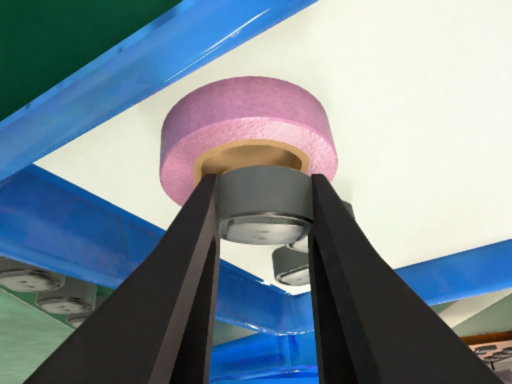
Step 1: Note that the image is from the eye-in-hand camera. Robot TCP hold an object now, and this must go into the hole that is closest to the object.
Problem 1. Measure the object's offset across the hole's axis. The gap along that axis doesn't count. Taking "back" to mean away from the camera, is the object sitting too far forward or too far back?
too far forward

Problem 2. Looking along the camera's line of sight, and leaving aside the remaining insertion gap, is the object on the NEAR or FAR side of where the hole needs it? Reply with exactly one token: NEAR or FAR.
NEAR

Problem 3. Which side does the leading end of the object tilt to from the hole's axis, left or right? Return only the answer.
Right

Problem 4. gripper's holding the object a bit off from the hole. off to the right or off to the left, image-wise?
to the right

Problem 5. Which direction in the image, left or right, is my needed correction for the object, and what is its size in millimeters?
Left, 3.6 mm

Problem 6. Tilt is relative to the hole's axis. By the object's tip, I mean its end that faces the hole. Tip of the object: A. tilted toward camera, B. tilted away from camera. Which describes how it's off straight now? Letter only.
A

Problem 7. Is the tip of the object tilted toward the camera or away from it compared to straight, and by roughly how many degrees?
Toward the camera, 10°
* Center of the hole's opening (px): [250, 179]
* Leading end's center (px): [264, 185]
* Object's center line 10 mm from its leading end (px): [264, 221]
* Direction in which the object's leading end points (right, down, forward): [0.01, -0.93, 0.37]
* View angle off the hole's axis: 56°
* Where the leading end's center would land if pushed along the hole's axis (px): [262, 173]
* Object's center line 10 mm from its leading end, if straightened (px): [268, 218]
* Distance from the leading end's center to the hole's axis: 4.3 mm
